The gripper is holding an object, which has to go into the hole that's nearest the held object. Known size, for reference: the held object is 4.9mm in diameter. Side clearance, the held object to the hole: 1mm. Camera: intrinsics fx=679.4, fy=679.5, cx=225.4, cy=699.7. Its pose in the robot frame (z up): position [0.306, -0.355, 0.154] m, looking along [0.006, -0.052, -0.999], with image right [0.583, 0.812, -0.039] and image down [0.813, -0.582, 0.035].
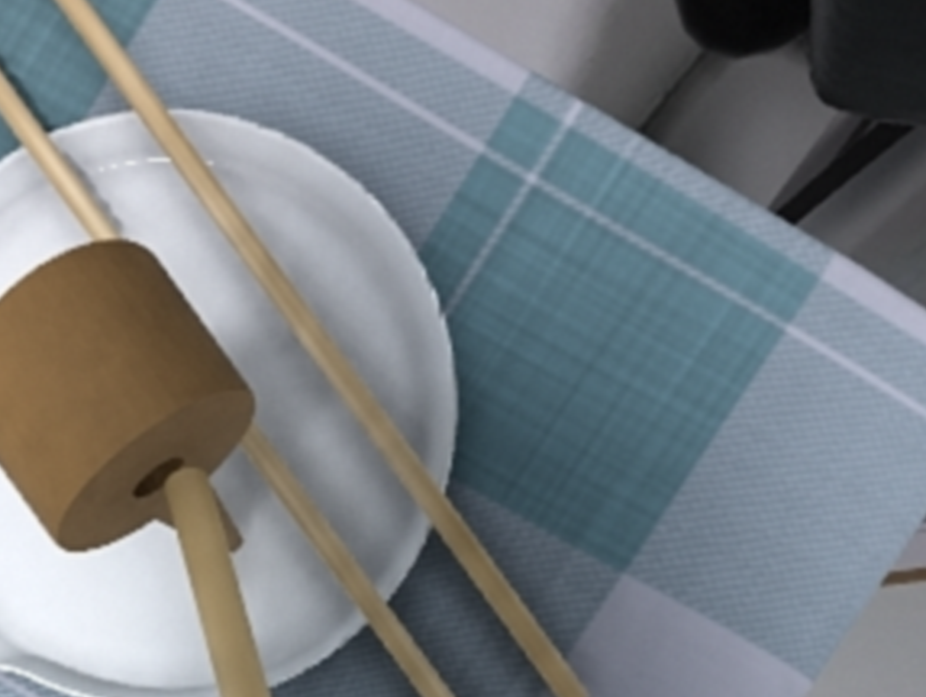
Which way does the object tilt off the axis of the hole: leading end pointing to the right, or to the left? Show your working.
Leading end at [185, 478]
20 mm back along its center line: [230, 640]
If it were straight, that would be at [289, 623]
The difference has a component of 56.8 px to the left
At about 9.3 px/mm, that's 56.8 / 9.3 = 6.1 mm
Its tail end leans asin(6.1 / 20) = 18° that way, so its leading end points to the right
So: Right
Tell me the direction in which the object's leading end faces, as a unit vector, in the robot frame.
[-0.90, 0.33, -0.29]
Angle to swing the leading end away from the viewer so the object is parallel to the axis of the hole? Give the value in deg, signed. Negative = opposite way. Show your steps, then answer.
If it were straight, the object would be seen about 74° from end-on
It's seen about 56° from end-on
Its tail end leans 74 - 56 = 18° toward the viewer, so its leading end points away from the viewer
So: -18
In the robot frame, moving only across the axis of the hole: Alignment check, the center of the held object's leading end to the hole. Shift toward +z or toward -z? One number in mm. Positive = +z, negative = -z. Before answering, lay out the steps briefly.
Move to the right ≈ -2.4 mm, along [0.00, 1.00, 0.07]
Move away from the viewer ≈ 0.7 mm, along [0.00, 0.07, -1.00]
z: -2.4 × 0.07 + 0.7 × -1.0 = -0.9 mm
So: -0.9
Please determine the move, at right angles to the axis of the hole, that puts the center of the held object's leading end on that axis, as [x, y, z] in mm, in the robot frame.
[0.0, -2.4, -0.9]
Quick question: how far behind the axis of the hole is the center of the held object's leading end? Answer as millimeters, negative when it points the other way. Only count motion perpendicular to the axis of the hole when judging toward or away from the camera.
-0.7
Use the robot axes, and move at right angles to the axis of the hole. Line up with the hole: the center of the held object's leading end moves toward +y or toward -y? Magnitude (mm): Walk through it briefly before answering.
Move to the right ≈ -2.4 mm, along [0.00, 1.00, 0.07]
Move away from the viewer ≈ 0.7 mm, along [0.00, 0.07, -1.00]
y: -2.4 × 1.0 + 0.7 × 0.07 = -2.4 mm
So: -y, 2.4 mm
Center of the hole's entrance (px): [158, 478]
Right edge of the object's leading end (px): [206, 469]
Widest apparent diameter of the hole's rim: 62 px
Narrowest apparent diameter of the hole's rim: 19 px
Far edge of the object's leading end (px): [190, 489]
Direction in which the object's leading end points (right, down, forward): [-0.25, -0.93, 0.26]
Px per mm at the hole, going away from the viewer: 2.8
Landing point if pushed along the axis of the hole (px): [174, 463]
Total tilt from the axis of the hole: 26°
